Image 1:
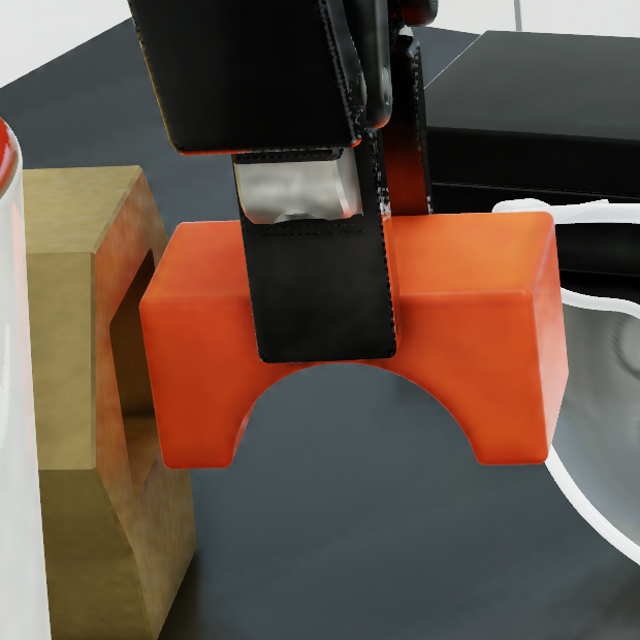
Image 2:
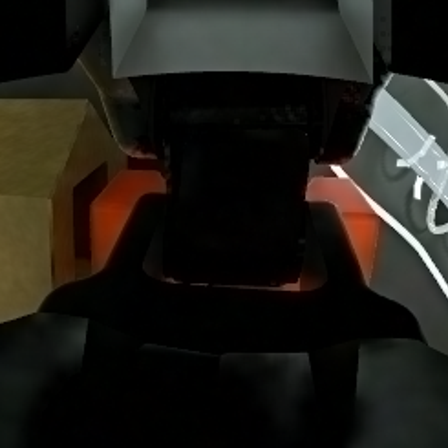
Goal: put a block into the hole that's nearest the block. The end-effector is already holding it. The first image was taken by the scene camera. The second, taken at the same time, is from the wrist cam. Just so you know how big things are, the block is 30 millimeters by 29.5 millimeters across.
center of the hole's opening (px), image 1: [143, 371]
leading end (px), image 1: [168, 344]
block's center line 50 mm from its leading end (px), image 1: [480, 337]
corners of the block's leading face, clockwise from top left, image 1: [175, 219], [199, 384], [161, 472], [135, 302]
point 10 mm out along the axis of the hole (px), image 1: [203, 370]
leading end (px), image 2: [107, 241]
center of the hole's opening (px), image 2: [92, 229]
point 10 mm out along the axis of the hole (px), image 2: [130, 232]
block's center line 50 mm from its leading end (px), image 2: [313, 252]
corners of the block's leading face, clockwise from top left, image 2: [120, 167], [121, 269], [91, 323], [87, 203]
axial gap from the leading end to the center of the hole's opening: 5.1 mm
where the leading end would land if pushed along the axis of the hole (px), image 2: [87, 239]
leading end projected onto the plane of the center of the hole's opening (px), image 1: [137, 345]

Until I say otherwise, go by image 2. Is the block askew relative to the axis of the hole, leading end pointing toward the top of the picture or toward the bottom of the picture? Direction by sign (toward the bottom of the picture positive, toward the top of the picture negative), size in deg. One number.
+0.2

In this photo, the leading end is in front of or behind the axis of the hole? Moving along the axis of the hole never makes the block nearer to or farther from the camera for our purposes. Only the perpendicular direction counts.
in front

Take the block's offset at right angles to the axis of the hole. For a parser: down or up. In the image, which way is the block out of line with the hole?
down
